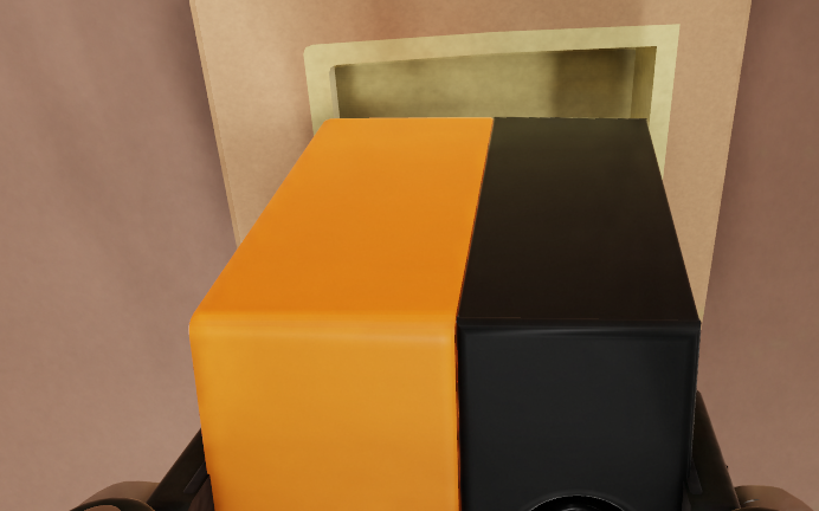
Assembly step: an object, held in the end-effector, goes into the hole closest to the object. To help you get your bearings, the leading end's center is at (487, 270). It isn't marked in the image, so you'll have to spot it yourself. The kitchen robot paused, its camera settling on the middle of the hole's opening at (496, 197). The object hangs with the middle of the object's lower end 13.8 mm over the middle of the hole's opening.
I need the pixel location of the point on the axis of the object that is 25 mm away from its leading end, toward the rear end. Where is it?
(479, 334)
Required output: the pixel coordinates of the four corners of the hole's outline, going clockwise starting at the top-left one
(327, 62), (657, 44), (631, 305), (357, 331)
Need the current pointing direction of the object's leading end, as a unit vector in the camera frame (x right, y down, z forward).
[0.01, -0.34, 0.94]
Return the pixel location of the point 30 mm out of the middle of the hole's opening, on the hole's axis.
(514, 291)
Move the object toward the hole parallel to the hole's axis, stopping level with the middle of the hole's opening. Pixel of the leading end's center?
(481, 229)
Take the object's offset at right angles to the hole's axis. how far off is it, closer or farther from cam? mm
farther, 8 mm
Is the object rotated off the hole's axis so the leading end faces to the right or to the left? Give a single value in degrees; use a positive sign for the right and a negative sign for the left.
8
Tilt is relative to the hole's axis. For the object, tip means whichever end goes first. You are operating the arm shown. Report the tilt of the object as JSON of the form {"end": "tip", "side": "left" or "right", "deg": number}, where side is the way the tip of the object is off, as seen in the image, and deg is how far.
{"end": "tip", "side": "right", "deg": 8}
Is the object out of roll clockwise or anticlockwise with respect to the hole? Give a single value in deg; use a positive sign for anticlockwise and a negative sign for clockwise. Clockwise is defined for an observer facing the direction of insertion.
0
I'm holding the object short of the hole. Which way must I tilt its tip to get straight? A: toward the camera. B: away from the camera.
A
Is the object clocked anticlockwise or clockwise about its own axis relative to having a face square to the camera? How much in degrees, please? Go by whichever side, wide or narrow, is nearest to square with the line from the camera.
Anticlockwise, 8°
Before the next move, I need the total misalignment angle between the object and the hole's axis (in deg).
16°
